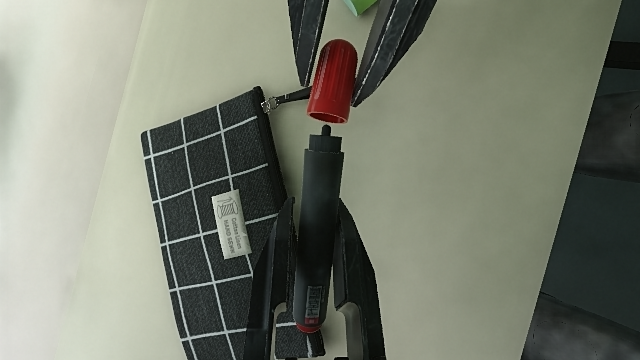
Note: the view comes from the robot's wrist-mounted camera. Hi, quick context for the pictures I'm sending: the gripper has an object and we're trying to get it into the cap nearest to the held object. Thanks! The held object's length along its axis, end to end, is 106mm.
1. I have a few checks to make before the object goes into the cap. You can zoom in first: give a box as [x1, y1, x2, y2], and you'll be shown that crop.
[230, 60, 410, 240]
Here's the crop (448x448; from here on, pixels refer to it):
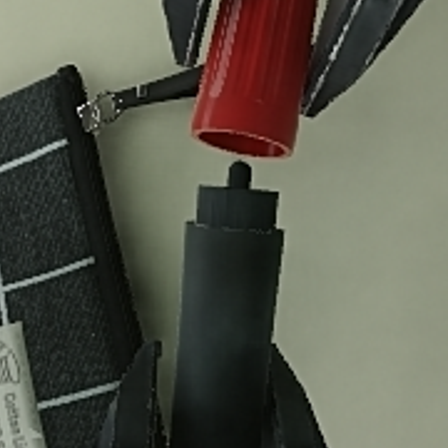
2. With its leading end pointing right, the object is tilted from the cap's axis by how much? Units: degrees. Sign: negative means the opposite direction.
-6
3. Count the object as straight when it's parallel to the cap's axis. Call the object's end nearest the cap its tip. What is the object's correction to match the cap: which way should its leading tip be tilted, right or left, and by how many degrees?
Right, 6 degrees
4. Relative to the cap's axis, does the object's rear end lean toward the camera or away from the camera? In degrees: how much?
10° away
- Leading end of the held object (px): [241, 160]
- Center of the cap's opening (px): [241, 144]
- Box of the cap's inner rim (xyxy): [197, 130, 285, 156]
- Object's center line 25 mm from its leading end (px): [229, 291]
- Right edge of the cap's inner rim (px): [285, 153]
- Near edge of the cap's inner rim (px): [243, 134]
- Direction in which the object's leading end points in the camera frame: [0.09, -0.98, -0.19]
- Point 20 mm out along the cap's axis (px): [220, 250]
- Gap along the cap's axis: 3 mm
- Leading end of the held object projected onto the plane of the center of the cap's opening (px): [244, 145]
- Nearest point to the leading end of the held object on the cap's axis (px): [238, 159]
